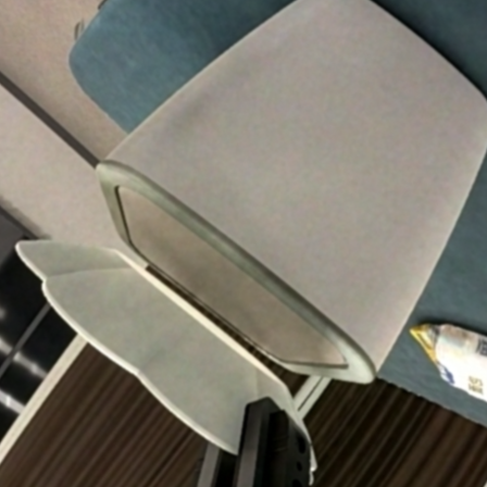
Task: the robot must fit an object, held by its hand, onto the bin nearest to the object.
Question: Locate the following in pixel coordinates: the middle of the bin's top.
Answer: (217, 292)
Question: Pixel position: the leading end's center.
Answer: (200, 317)
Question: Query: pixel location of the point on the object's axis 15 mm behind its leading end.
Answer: (180, 342)
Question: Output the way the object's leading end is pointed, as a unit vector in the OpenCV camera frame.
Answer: [0.63, -0.78, -0.06]
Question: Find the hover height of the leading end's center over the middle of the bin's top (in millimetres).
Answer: 15.0
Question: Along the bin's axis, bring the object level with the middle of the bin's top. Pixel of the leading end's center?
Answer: (220, 291)
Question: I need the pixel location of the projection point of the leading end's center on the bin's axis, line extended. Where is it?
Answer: (198, 317)
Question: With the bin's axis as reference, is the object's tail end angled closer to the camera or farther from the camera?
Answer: farther
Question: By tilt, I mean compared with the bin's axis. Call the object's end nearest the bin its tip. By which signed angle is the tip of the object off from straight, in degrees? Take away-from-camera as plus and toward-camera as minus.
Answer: -8.7°
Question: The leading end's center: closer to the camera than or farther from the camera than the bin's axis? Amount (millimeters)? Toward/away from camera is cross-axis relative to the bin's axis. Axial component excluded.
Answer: Hard to tell from this view: somewhere between 11.0 mm closer and 1.0 mm farther. A closer look or another angle would help.
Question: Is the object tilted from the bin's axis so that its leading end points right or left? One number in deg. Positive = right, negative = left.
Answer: 1.1
